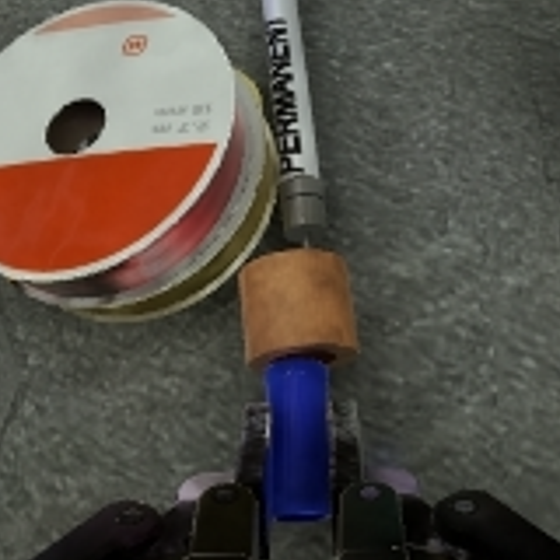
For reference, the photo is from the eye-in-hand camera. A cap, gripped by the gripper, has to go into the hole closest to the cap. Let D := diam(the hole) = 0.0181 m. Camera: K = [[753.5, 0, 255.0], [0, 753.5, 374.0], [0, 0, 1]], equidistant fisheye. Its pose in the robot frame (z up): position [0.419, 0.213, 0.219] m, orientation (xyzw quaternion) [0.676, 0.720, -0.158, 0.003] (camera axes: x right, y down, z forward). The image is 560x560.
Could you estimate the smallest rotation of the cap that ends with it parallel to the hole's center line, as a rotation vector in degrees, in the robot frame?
[-1, 6, 3]

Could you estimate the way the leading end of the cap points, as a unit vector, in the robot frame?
[-0.99, -0.13, -0.10]

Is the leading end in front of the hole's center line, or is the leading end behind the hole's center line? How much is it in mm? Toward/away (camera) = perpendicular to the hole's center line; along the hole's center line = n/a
Hard to tell from this view: somewhere between 11.0 mm in front and 4.0 mm behind. A closer look or another angle would help.

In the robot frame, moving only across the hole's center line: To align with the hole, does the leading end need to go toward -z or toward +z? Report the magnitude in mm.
Unclear from this view: probably between 6.0 mm -z and 8.0 mm +z. I'd look again from closer, or from another side.

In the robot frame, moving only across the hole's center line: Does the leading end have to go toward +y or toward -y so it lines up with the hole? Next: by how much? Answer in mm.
2.3 mm +y

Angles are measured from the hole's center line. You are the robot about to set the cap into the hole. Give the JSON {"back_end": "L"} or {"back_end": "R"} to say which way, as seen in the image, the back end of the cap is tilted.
{"back_end": "L"}

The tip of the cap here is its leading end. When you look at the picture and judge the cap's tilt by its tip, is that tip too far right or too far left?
The tip is too far right.
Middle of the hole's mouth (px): (303, 360)
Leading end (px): (296, 368)
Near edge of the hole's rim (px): (302, 351)
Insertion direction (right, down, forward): [-0.09, -0.96, 0.25]
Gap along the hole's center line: 1.5 mm
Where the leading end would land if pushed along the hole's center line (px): (295, 363)
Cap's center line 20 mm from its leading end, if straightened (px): (304, 441)
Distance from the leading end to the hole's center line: 2.8 mm
